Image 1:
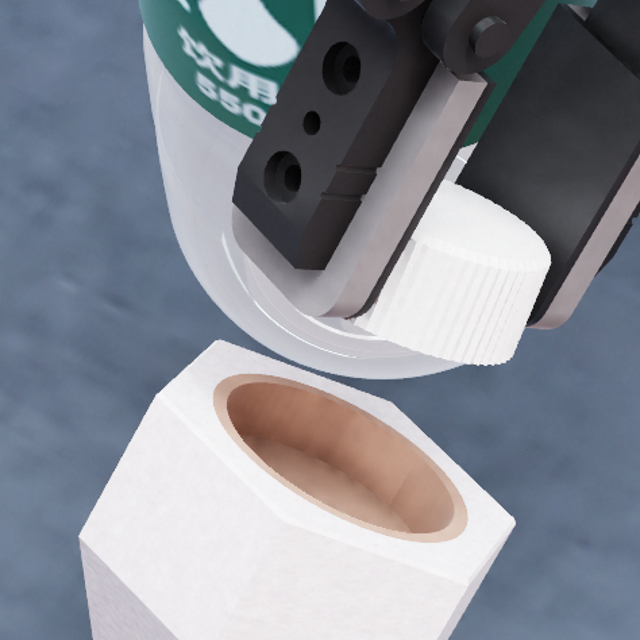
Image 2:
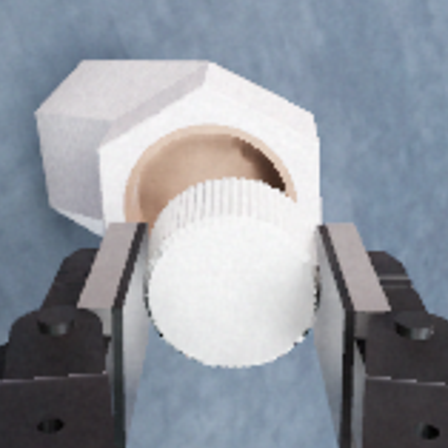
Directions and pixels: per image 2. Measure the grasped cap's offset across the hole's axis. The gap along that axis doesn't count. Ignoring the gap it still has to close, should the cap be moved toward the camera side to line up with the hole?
No
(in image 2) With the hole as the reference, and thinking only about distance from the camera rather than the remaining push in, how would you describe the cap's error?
Closer to the camera than the target
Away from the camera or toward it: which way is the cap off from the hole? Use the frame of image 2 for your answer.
toward
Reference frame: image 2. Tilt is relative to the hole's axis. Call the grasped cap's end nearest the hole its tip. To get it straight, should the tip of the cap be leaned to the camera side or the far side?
Lean it 7° to the far side.
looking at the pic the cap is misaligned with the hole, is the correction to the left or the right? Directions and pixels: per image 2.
to the left
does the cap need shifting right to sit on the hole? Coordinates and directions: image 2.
no
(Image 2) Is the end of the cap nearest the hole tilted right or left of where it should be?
left
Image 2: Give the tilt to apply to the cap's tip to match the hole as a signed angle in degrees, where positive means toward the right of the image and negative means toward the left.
+2°
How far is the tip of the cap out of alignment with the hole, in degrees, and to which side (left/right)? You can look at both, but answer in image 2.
2 degrees, left
